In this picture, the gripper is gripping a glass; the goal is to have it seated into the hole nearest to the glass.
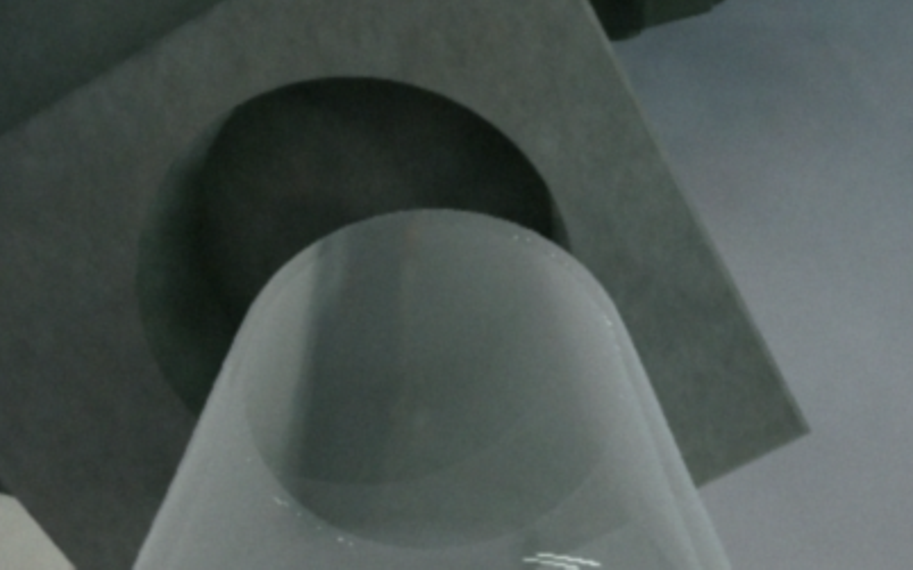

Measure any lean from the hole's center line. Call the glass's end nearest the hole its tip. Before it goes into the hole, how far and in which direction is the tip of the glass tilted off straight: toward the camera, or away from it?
4° toward the camera

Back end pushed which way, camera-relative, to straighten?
Toward the camera.

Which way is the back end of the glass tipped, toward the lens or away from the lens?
Away from the lens

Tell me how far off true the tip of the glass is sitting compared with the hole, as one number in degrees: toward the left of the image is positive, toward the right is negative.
2°

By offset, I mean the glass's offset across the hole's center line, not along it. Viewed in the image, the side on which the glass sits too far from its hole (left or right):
Right

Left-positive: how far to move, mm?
15.1 mm

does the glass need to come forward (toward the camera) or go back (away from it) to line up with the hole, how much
forward, 14.6 mm

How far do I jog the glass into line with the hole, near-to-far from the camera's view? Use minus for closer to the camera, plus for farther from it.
-14.6 mm

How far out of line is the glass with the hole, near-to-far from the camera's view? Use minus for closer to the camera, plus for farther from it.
+14.6 mm
